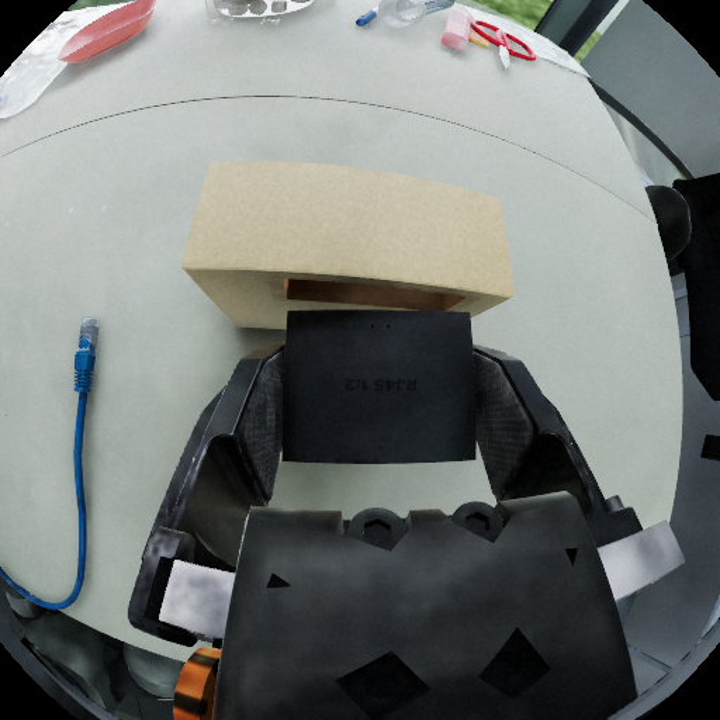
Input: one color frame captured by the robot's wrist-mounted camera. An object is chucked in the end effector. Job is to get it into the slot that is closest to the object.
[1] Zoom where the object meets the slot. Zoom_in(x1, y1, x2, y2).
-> zoom_in(220, 230, 530, 540)
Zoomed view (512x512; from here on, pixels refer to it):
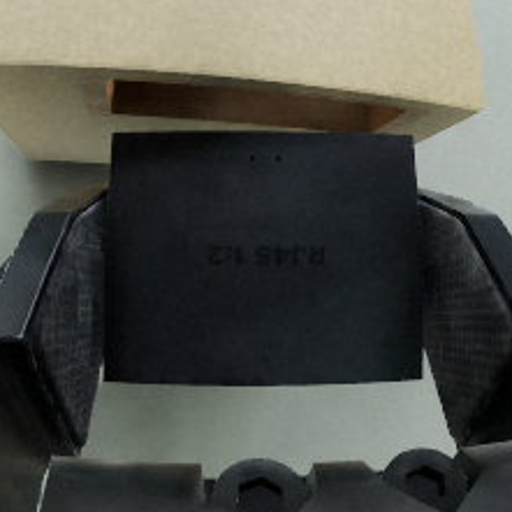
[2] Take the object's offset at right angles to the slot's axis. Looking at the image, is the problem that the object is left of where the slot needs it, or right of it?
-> It's right of it.
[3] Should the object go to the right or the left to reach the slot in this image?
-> The left
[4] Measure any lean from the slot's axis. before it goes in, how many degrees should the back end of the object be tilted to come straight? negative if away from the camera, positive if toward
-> -3°
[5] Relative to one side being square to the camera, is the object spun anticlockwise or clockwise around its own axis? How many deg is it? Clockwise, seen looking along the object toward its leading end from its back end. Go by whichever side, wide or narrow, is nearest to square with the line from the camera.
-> 3° clockwise
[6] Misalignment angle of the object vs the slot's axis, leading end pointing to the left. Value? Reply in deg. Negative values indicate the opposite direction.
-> 2
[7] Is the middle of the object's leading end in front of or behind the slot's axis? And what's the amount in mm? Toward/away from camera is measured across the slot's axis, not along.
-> 2.6 mm behind
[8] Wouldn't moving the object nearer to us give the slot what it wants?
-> Yes
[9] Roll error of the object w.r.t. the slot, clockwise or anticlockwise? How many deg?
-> 10° anticlockwise
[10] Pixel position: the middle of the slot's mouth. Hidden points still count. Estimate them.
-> (254, 109)
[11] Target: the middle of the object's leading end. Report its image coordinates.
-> (262, 146)
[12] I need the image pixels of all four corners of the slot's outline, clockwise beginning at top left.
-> (104, 79), (408, 109), (368, 135), (110, 114)
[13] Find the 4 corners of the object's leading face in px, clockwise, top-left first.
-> (110, 131), (414, 134), (387, 162), (130, 160)
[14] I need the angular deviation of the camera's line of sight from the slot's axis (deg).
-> 71
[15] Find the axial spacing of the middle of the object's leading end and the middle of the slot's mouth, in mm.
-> 6.8
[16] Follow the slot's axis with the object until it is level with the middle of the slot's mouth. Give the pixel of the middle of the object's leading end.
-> (263, 113)
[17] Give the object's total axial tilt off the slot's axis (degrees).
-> 3
